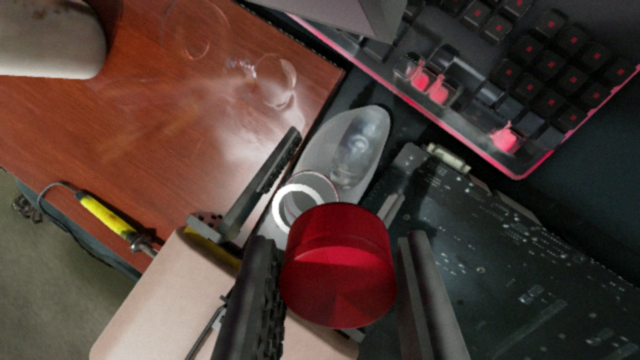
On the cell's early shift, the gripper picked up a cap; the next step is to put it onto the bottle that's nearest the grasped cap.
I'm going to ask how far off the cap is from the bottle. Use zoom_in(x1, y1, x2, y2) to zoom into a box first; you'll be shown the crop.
zoom_in(160, 10, 510, 360)
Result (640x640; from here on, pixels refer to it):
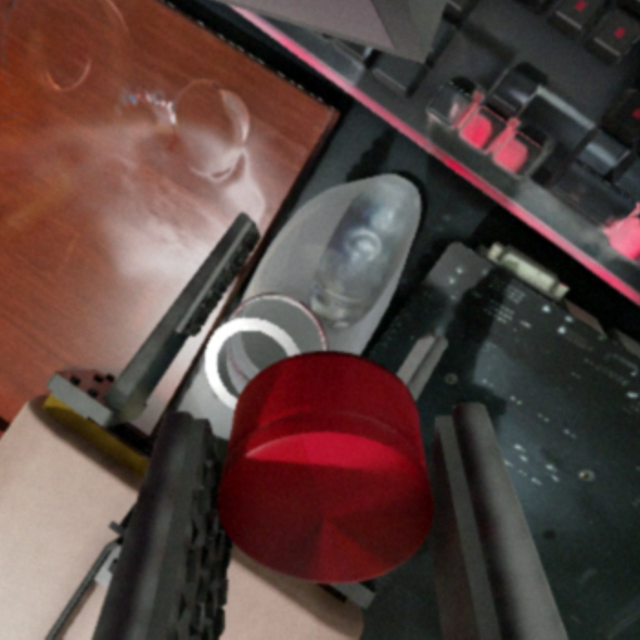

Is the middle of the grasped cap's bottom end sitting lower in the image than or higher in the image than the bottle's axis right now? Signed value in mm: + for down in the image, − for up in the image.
-5

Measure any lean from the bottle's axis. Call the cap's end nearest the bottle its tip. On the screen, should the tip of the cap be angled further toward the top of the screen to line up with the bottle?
No

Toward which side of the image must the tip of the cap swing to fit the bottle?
Right

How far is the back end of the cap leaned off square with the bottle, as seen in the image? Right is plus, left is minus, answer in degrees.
12°

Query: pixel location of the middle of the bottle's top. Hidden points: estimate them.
(253, 368)

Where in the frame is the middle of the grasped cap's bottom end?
(326, 428)

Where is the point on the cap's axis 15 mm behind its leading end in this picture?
(325, 501)

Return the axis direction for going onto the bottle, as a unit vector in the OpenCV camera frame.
[0.27, -0.25, 0.93]

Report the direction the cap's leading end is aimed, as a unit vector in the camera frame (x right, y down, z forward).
[0.06, -0.49, 0.87]

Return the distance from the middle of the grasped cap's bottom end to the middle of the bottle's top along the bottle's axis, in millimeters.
35 mm

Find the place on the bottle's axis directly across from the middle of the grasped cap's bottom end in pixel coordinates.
(187, 436)

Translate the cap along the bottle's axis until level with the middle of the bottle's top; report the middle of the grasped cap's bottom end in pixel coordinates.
(360, 358)
